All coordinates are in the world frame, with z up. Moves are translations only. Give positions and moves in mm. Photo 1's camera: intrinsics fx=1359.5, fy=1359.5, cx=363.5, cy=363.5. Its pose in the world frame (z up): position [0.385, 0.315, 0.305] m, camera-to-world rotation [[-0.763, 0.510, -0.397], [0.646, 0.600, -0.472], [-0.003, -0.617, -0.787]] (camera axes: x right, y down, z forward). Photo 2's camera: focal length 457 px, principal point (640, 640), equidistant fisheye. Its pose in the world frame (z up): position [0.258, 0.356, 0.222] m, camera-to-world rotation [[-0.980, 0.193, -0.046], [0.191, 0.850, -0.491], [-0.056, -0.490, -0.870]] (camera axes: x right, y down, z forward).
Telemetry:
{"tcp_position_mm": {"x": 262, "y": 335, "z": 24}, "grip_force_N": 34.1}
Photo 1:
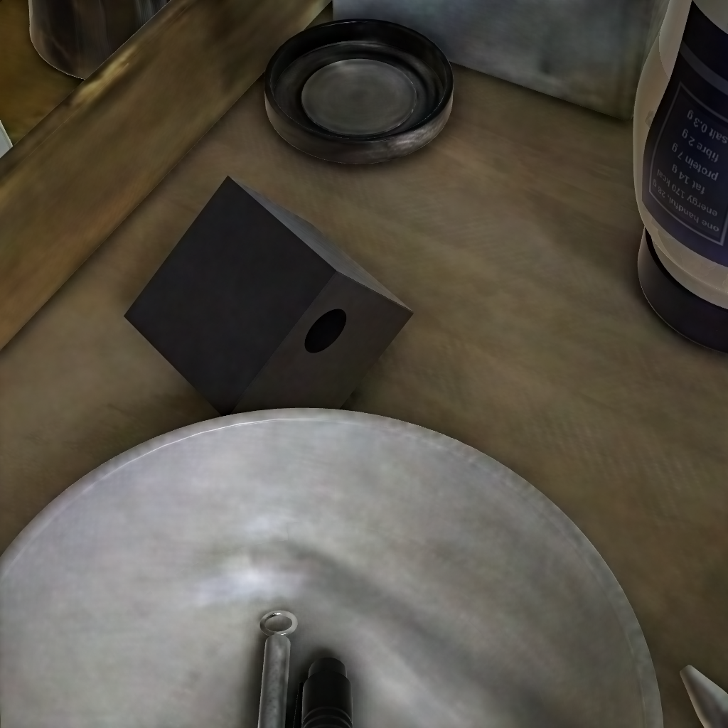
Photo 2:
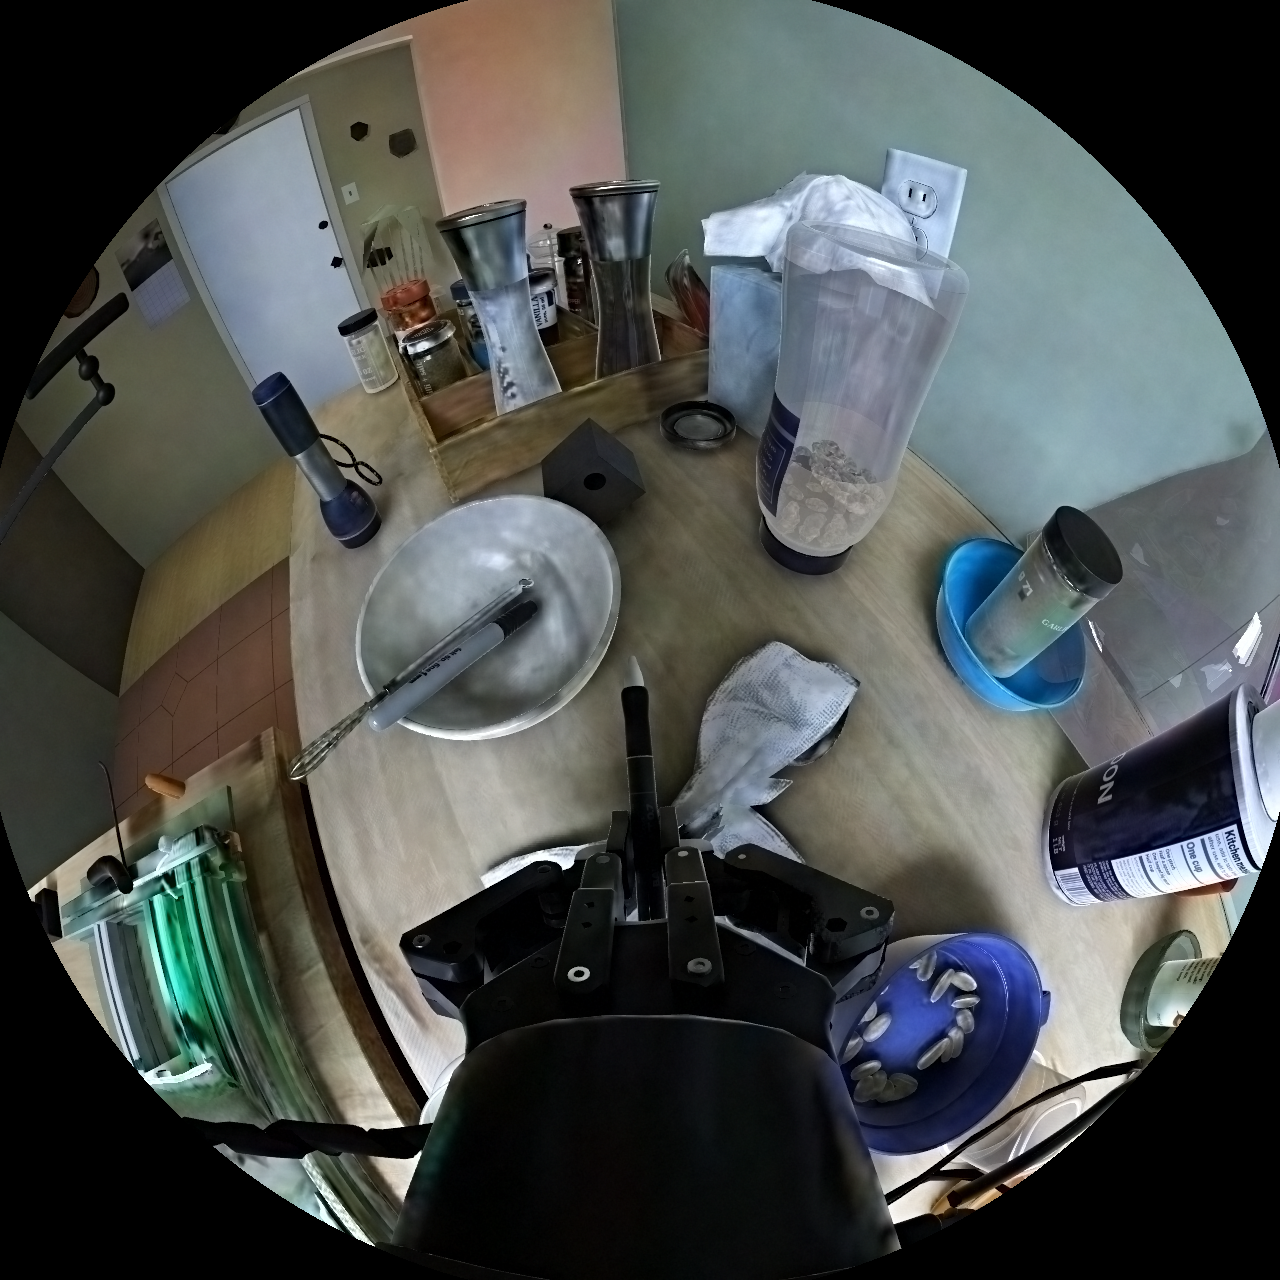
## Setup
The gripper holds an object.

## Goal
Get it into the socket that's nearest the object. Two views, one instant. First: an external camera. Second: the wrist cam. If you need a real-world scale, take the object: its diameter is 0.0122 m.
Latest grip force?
34.1 N
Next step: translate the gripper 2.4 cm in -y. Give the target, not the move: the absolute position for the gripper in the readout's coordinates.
{"x": 262, "y": 311, "z": 24}
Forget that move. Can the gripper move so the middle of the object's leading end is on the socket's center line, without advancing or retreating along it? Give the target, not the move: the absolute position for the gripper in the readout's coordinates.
{"x": 262, "y": 335, "z": 26}
